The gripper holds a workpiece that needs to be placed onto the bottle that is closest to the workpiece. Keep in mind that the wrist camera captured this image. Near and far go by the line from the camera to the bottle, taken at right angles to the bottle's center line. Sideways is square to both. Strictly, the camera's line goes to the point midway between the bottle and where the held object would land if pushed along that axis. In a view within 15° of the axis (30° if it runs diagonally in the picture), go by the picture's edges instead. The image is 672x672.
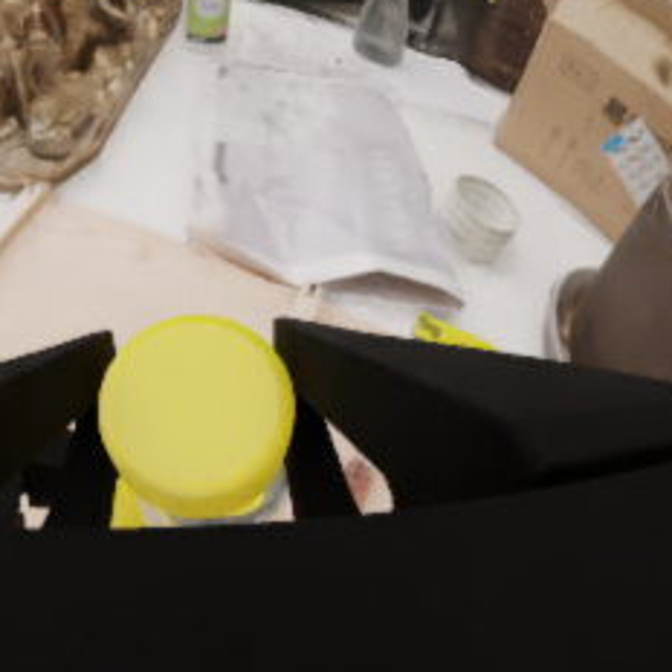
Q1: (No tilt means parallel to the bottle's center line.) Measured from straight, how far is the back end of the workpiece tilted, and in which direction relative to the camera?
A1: 10°, toward the camera
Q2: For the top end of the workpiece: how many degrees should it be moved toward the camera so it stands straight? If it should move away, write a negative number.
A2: -10°
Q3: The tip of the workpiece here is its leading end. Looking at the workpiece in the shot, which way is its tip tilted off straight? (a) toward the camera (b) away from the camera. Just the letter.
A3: b
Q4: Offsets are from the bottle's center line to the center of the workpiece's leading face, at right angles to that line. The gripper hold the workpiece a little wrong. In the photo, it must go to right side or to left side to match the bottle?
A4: Right side
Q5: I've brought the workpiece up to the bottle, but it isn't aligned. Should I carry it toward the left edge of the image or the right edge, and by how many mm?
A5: The right edge, 6.2 mm
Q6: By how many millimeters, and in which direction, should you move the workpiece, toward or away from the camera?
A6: 1.1 mm toward the camera
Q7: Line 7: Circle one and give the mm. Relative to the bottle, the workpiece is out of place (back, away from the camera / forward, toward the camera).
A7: Back, away from the camera, 1.1 mm
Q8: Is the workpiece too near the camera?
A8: No
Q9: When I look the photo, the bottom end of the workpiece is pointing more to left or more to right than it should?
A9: right
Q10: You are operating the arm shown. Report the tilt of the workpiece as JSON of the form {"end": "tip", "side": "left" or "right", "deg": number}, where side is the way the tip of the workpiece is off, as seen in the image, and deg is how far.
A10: {"end": "tip", "side": "right", "deg": 5}
